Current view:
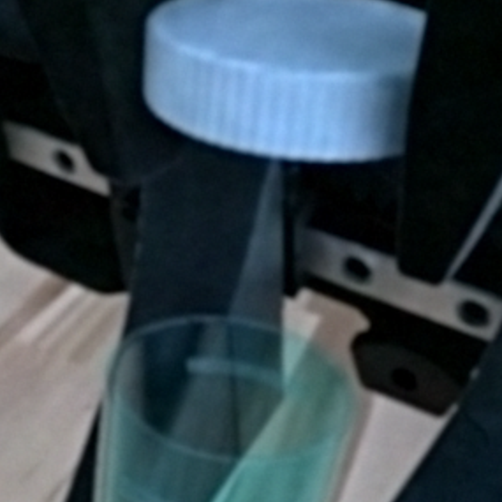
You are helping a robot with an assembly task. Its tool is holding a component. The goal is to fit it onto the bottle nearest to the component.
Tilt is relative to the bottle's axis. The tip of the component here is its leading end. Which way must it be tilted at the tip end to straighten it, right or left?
left

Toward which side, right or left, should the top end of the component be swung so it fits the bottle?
right

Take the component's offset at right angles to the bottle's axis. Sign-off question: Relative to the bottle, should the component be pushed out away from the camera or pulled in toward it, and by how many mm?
In toward the camera, 6.5 mm

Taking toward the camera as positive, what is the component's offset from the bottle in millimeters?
-6.5 mm

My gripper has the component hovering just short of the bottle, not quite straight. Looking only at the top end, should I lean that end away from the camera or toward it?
Away from the camera.

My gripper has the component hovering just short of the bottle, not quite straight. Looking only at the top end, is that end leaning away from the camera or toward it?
Toward the camera.

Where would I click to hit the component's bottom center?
(300, 97)

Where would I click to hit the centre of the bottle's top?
(232, 379)

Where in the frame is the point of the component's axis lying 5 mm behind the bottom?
(305, 41)

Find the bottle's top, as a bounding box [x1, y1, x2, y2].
[105, 313, 357, 462]

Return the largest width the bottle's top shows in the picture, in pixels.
256 px

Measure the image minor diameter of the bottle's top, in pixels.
145 px

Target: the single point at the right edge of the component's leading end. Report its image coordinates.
(454, 114)

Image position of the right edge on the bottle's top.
(358, 402)

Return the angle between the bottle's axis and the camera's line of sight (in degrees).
55°

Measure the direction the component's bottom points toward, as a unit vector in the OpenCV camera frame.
[-0.04, 0.89, 0.45]

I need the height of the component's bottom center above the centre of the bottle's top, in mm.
24.8 mm

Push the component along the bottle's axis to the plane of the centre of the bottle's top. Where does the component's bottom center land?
(253, 344)

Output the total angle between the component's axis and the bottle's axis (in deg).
7°
